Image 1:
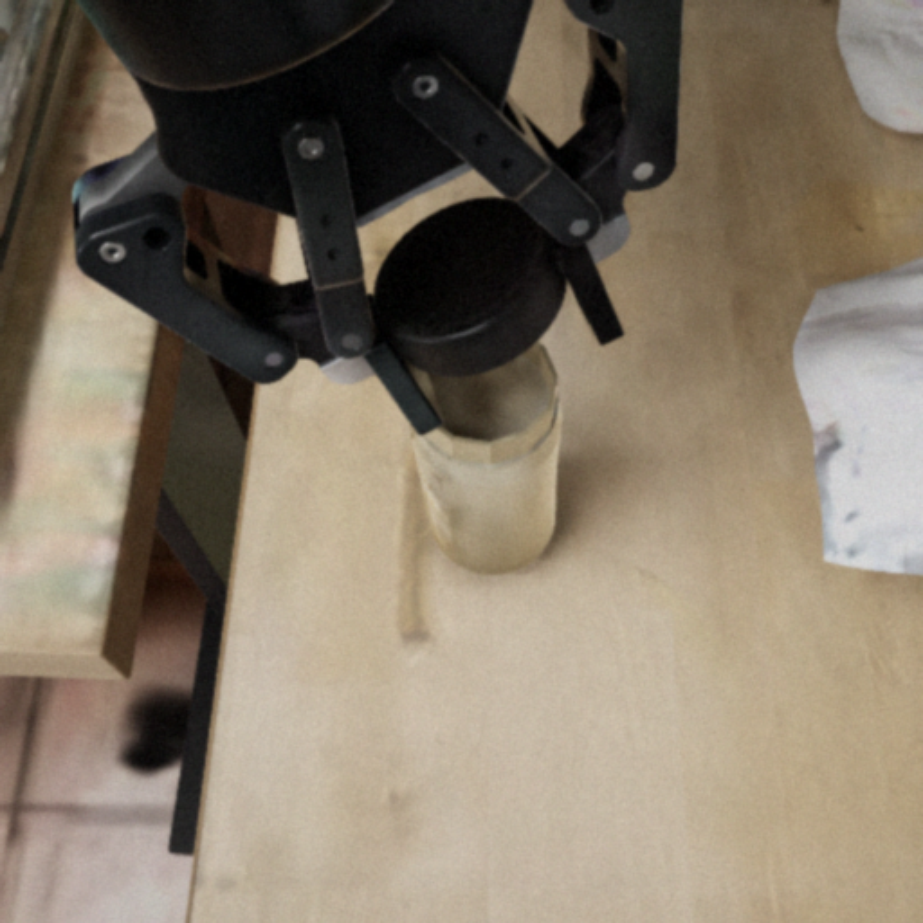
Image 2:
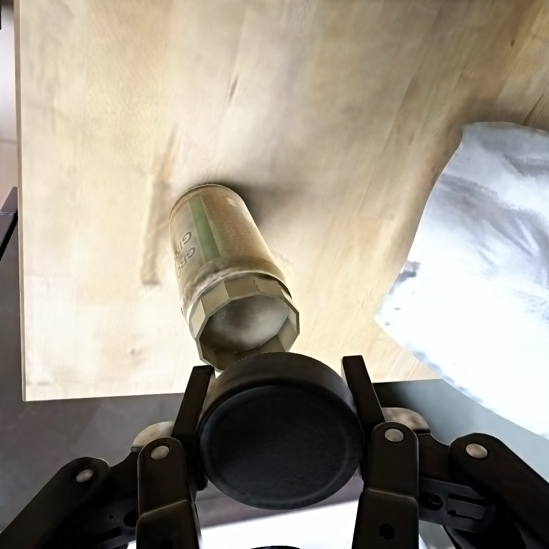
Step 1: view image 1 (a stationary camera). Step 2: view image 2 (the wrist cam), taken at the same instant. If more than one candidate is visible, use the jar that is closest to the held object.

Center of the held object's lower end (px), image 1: (479, 304)
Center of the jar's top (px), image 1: (484, 381)
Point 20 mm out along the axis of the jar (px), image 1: (483, 344)
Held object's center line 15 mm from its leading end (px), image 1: (457, 265)
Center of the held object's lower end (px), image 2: (279, 415)
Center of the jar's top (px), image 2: (249, 336)
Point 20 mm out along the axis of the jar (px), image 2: (263, 372)
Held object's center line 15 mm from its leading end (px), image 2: (279, 451)
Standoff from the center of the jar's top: 39.1 mm
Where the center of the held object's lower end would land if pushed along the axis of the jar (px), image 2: (248, 335)
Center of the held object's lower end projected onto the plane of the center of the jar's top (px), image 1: (482, 380)
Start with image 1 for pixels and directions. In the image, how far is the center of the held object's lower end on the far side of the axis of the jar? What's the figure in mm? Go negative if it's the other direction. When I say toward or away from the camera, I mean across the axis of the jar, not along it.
0.4
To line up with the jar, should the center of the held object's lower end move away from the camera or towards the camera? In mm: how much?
Towards, 0.4 mm
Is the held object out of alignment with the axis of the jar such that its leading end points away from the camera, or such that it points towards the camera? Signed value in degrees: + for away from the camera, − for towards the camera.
-10
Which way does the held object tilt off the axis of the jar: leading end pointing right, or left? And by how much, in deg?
Right, 20°
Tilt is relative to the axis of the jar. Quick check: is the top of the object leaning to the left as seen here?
Yes.
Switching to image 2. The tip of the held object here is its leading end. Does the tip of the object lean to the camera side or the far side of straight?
It leans to the far side, by 18°.
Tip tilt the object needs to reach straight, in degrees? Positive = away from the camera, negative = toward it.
-18°
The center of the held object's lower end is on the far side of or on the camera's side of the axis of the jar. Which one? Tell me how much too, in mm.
Camera's side, 0.6 mm
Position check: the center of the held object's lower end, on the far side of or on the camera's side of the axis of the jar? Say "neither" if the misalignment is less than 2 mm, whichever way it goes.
neither
